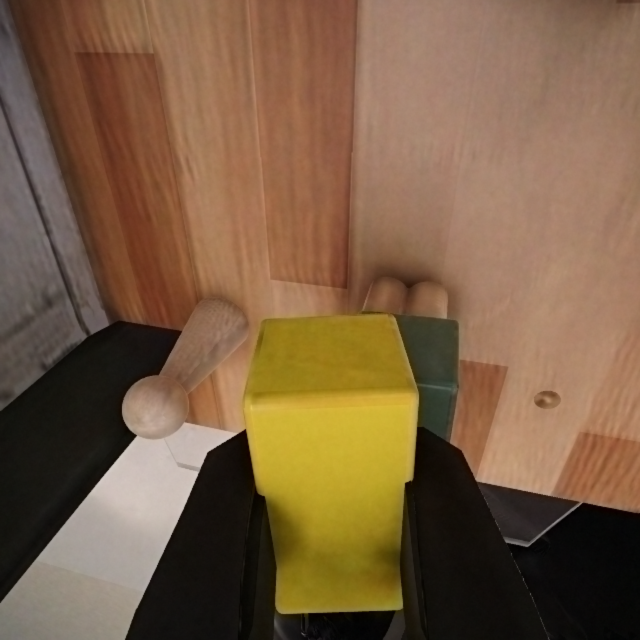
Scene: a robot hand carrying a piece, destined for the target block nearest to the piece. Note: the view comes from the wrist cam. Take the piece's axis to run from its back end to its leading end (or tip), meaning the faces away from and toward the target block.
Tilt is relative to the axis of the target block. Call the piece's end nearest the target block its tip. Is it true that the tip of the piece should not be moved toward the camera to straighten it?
No
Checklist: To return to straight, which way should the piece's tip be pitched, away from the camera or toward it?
The tip should be pitched 7° toward the camera.
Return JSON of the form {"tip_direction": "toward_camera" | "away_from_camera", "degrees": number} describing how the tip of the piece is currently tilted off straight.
{"tip_direction": "away_from_camera", "degrees": 7}
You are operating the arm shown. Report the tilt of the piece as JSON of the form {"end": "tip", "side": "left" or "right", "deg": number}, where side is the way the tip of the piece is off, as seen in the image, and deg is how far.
{"end": "tip", "side": "left", "deg": 14}
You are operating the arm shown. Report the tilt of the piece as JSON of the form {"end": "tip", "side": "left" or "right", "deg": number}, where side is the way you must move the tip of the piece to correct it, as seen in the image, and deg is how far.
{"end": "tip", "side": "right", "deg": 14}
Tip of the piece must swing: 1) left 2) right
2
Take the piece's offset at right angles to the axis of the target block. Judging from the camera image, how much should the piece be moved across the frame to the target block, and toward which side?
14.6 mm toward the right
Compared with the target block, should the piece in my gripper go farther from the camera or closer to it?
It should go farther from the camera.
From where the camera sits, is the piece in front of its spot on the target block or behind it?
in front
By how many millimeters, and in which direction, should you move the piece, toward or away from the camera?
1.2 mm away from the camera
